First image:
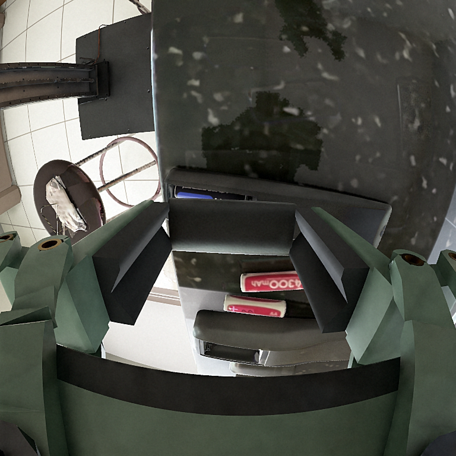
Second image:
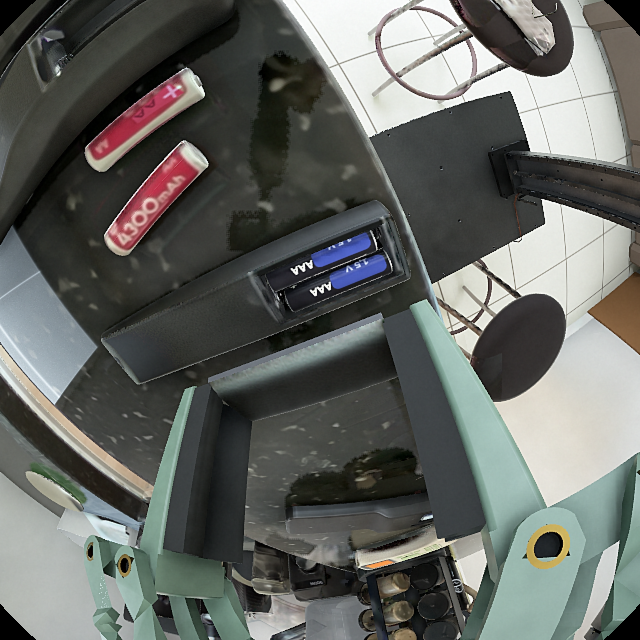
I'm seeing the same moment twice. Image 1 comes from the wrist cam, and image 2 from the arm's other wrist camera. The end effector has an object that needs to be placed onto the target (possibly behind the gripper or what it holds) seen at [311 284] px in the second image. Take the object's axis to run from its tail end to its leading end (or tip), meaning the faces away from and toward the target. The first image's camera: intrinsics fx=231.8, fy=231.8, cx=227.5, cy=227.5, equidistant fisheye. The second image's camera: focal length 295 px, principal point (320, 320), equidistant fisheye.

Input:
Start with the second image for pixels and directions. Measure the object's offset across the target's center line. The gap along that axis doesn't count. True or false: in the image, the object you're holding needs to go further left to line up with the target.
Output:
False

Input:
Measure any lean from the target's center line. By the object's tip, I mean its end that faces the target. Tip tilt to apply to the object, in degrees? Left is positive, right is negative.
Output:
+3°

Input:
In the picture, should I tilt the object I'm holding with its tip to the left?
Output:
Yes

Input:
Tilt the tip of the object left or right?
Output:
Left

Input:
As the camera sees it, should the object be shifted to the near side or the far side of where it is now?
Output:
the near side

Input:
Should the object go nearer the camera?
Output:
Yes

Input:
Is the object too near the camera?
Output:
No

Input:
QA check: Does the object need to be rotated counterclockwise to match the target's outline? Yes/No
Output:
No

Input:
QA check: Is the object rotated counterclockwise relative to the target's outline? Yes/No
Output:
Yes

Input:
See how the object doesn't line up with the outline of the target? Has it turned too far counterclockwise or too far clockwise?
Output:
counterclockwise

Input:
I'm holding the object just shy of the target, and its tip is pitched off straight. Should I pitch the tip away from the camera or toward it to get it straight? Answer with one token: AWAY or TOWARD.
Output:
AWAY

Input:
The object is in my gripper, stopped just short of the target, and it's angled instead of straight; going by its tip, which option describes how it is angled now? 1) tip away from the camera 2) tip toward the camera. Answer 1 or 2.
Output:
2

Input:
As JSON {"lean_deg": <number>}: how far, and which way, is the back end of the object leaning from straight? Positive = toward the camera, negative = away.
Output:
{"lean_deg": -10}
